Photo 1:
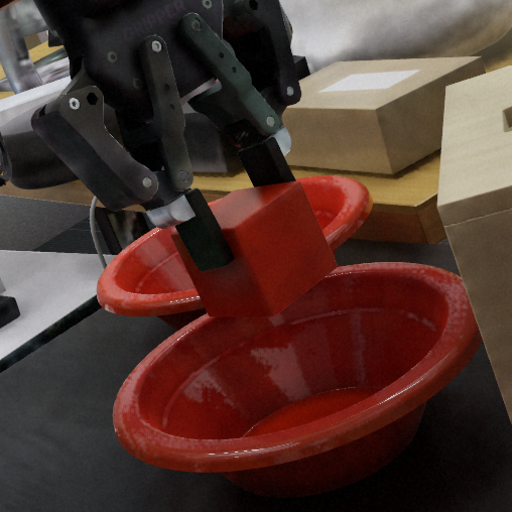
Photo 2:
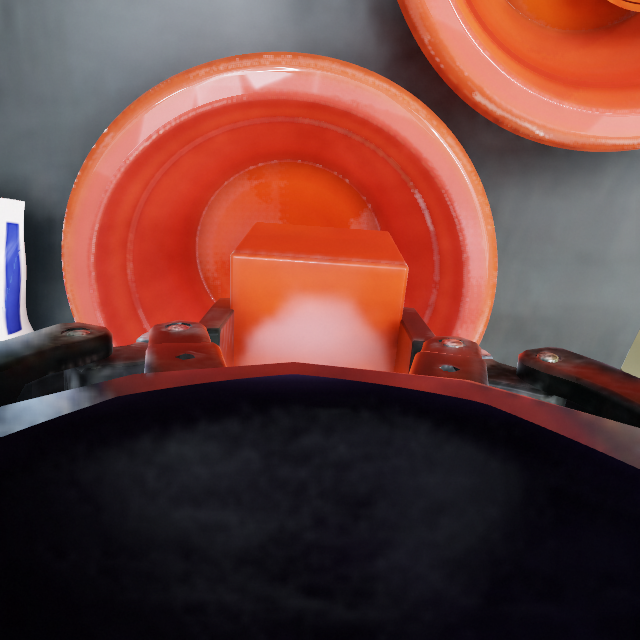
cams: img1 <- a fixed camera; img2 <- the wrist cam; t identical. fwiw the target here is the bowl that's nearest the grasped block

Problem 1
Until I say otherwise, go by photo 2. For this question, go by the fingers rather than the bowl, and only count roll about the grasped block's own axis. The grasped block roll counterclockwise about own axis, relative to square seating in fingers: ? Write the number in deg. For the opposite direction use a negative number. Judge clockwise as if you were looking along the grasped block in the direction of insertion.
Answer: -1
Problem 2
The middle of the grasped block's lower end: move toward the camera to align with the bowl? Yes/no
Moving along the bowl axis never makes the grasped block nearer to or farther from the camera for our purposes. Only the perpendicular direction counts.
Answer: no
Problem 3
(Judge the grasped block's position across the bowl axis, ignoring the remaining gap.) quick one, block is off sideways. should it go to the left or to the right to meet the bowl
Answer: to the left
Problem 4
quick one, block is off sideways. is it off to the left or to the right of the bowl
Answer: to the right
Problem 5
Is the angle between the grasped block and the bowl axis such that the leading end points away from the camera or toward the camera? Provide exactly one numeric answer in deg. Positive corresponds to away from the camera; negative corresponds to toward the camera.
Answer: +4
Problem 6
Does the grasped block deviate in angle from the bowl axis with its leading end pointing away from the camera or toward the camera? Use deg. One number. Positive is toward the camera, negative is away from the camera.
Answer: -4
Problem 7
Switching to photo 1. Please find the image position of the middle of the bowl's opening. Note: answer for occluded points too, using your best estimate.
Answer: (286, 350)
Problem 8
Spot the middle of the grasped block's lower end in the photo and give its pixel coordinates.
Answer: (272, 292)
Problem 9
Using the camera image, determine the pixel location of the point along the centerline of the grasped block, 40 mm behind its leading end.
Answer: (238, 218)
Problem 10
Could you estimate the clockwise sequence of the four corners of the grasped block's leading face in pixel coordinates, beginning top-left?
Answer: (208, 317), (270, 270), (339, 266), (274, 317)
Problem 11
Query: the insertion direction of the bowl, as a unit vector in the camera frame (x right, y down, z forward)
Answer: [0.41, 0.86, 0.30]
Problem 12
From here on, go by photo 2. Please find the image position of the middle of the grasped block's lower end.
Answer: (317, 291)
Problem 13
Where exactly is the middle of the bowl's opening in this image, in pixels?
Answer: (280, 296)
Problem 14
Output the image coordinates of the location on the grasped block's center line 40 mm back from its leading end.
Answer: (314, 334)
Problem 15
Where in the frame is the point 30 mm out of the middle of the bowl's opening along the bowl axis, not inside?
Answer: (273, 329)
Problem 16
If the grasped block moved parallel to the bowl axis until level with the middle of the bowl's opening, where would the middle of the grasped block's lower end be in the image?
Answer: (318, 270)
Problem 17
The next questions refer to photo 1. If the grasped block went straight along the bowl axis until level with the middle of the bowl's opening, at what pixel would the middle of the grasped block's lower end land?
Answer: (288, 332)
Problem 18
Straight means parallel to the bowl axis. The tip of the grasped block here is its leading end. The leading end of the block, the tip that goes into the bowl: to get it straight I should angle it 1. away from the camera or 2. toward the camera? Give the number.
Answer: 1
